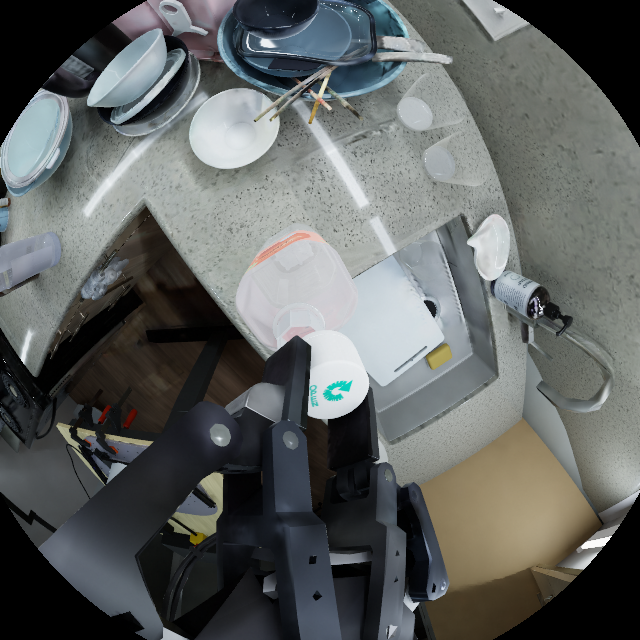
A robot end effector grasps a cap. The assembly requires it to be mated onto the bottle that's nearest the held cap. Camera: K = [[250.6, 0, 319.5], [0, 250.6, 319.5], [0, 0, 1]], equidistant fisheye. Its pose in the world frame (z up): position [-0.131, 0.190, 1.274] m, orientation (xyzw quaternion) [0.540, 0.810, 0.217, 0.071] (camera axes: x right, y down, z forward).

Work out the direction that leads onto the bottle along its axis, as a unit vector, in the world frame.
[0.00, 0.00, -1.00]
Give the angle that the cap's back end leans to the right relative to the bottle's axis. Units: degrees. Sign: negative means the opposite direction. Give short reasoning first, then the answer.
Leading end at (322, 361)
20 mm back along its center line: (332, 388)
If it were straight, that would be at (328, 390)
The difference has a component of 4.0 px to the right
At about 2.52 px/mm, that's 4.0 / 2.52 = 1.6 mm
Its back end leans asin(1.6 / 20) = 5° that way, so its leading end points to the left
So: 5
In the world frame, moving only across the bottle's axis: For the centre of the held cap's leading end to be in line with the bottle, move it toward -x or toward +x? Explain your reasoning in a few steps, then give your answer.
Move to the right ≈ -8.7 mm, along [-0.51, 0.86, 0.00]
Move away from the viewer ≈ 1.9 mm, along [0.86, 0.51, 0.00]
x: -8.7 × -0.51 + 1.9 × 0.86 = 6.1 mm
So: +x
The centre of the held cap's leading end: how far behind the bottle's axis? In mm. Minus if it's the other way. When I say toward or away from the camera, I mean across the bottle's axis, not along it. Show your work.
Leading end at (322, 361), bottle at (301, 346)
Gap along the axis ≈ 19.8 mm
Pushed straight on, it lands at (317, 340)
Its miss has a component of 3.1 px toward the viewer
Scale that way ≈ 1.61 px/mm
Offset = 3.1 / 1.61 = 1.9 mm
So: -1.9
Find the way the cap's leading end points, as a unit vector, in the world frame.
[0.06, -0.06, -1.00]
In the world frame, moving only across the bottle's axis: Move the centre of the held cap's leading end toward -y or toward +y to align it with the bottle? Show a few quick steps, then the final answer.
Move to the right ≈ -8.7 mm, along [-0.51, 0.86, 0.00]
Move away from the viewer ≈ 1.9 mm, along [0.86, 0.51, 0.00]
y: -8.7 × 0.86 + 1.9 × 0.51 = -6.5 mm
So: -y
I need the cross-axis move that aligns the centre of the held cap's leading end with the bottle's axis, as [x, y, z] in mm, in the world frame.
[6.1, -6.4, 0.0]
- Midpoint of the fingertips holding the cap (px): (321, 373)
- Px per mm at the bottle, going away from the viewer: 1.6
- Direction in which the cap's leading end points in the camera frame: [-0.19, -0.40, 0.90]
